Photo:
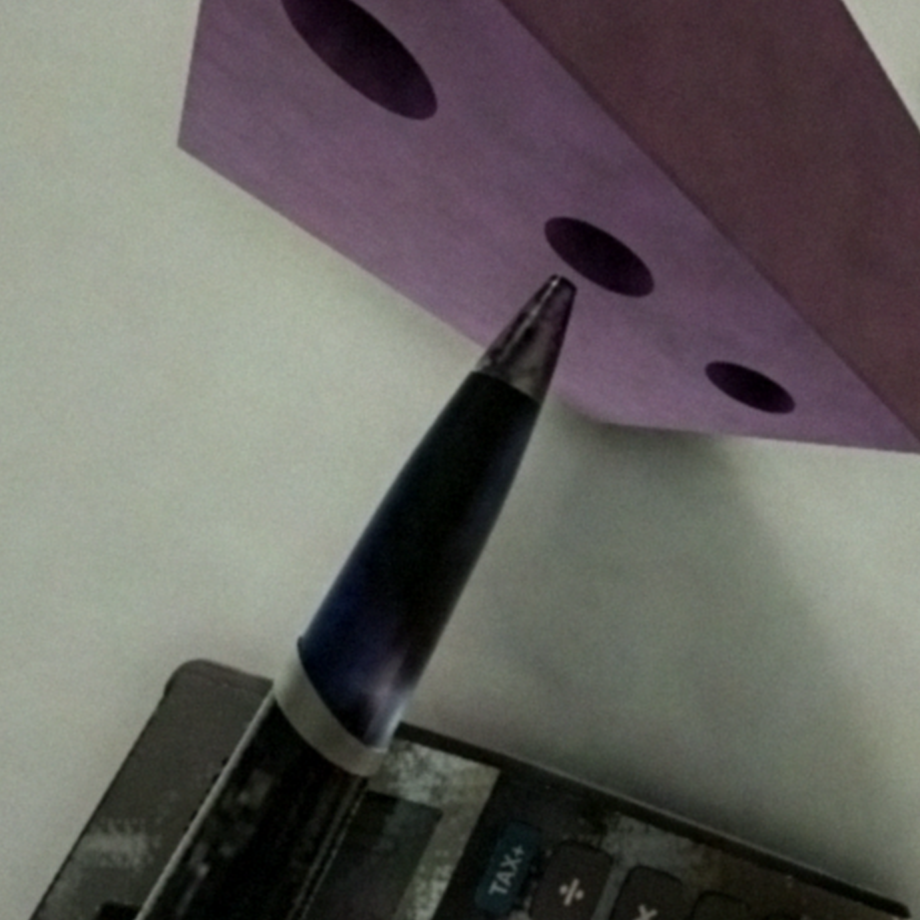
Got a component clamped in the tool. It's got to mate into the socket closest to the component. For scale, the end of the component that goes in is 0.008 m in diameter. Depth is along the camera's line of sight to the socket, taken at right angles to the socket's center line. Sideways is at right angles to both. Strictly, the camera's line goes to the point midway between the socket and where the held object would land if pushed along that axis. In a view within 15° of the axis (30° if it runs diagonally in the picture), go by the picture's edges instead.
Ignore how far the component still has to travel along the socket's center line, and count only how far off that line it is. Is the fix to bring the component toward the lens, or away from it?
Toward the lens, 4.3 mm.

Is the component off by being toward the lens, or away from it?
Away from the lens, 4.3 mm.

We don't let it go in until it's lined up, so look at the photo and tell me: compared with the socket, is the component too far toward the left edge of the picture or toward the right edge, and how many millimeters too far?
Toward the left edge, 2.1 mm
